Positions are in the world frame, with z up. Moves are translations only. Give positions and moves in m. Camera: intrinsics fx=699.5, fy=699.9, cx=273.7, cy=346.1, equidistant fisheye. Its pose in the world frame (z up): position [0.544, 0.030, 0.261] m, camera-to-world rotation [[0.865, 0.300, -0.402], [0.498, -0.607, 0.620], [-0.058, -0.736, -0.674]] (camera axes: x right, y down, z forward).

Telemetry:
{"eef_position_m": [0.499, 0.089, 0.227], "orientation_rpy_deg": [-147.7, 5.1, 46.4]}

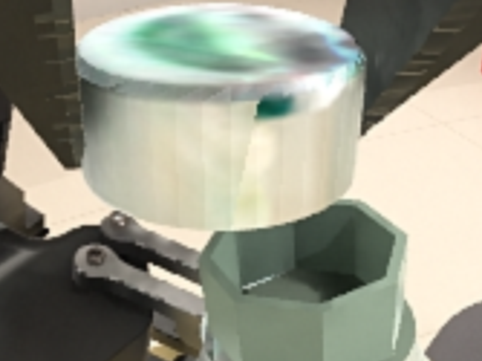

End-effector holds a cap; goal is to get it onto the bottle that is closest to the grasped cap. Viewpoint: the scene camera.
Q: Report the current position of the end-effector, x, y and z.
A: [0.499, 0.089, 0.227]
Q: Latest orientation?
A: [-147.7, 5.1, 46.4]
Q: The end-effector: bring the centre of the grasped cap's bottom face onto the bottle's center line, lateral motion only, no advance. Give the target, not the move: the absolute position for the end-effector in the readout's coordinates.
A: [0.507, 0.093, 0.227]
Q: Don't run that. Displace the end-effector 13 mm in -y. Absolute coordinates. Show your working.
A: Now at [0.499, 0.089, 0.227]
Move by [0.000, -0.013, 0.000]
x: 0.499 + 0.000 = 0.499
y: 0.089 - 0.013 = 0.076
z: 0.227 + 0.000 = 0.227
So: [0.499, 0.076, 0.227]
